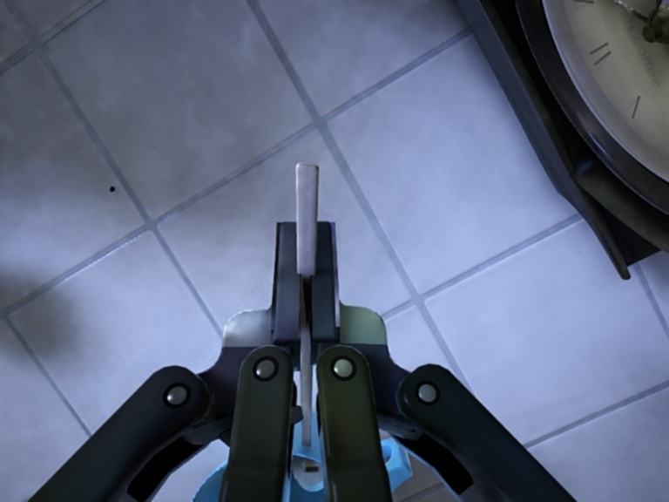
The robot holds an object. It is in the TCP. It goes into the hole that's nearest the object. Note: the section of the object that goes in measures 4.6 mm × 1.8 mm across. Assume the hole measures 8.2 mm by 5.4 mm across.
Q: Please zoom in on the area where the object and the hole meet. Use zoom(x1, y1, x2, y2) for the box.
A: zoom(240, 400, 340, 500)
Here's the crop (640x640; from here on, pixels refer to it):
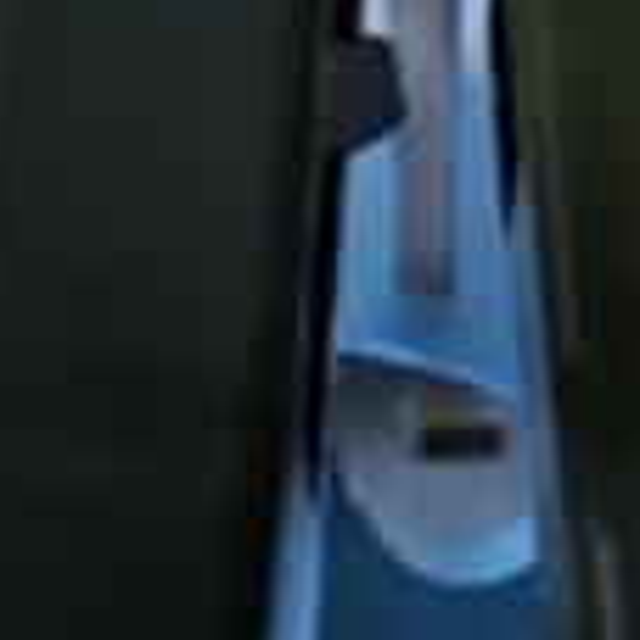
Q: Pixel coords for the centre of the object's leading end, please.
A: [423, 292]
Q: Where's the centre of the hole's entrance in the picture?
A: [452, 423]
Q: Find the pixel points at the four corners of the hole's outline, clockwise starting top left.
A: [400, 390], [502, 385], [503, 457], [401, 462]
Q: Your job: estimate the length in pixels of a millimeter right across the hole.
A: 12.4
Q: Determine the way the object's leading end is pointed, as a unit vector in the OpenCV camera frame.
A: [-0.05, 0.64, 0.77]
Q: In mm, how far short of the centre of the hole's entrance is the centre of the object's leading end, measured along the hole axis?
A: Unclear when looking along the axis: probably 1 to 29 mm. A side view would settle it.
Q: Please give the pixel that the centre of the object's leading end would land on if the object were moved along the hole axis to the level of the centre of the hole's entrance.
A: [442, 341]
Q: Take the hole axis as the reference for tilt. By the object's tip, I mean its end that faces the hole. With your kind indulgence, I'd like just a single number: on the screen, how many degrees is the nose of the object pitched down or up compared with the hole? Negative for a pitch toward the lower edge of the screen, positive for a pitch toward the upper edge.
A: -8°
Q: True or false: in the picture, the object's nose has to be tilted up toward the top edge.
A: True
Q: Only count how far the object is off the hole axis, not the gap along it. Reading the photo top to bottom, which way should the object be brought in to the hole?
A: Toward the bottom
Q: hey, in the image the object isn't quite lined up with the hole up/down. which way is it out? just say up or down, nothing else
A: up
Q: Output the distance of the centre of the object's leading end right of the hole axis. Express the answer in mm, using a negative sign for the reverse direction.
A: -0.9
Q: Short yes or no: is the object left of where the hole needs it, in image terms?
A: Yes
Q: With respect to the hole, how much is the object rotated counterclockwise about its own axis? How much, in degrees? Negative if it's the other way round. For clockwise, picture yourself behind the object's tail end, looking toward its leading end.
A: -8
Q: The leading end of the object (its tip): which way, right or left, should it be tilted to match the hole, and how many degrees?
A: Right, 4°
